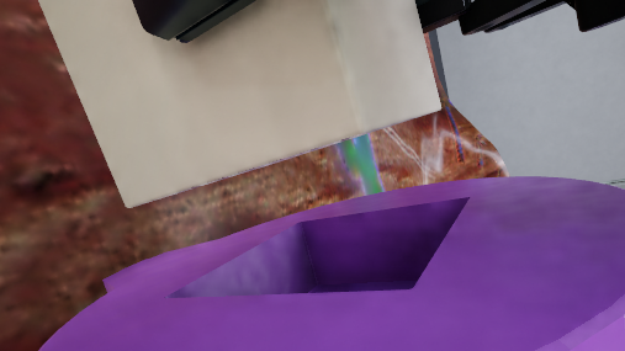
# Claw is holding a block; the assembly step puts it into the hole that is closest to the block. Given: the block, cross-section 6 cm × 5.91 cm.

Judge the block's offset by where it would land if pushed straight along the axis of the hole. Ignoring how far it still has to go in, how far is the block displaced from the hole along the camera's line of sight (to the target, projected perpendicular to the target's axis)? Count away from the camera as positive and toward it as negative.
-3 mm
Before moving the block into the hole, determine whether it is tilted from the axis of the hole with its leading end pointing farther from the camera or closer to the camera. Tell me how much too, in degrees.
Closer, 1°
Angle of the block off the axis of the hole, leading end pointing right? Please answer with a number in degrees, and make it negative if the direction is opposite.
3
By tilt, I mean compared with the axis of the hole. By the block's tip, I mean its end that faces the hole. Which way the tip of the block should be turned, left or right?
It should be turned to the left.
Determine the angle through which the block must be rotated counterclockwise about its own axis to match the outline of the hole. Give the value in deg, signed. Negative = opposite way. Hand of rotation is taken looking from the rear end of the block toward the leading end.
-1
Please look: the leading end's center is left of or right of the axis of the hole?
Left
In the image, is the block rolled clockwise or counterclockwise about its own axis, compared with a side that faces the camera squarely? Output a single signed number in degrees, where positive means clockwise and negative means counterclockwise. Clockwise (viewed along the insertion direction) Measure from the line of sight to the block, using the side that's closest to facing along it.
32
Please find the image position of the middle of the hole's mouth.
[333, 242]
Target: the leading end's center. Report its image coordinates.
[302, 154]
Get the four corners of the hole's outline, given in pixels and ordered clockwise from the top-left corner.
[162, 298], [299, 221], [470, 196], [412, 290]
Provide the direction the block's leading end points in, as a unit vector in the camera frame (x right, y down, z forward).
[0.30, 0.94, 0.18]
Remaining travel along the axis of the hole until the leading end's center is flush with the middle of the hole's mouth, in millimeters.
25 mm
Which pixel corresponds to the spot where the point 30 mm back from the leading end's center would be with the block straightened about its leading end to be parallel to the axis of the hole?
[268, 27]
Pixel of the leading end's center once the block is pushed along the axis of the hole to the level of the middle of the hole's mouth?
[326, 247]
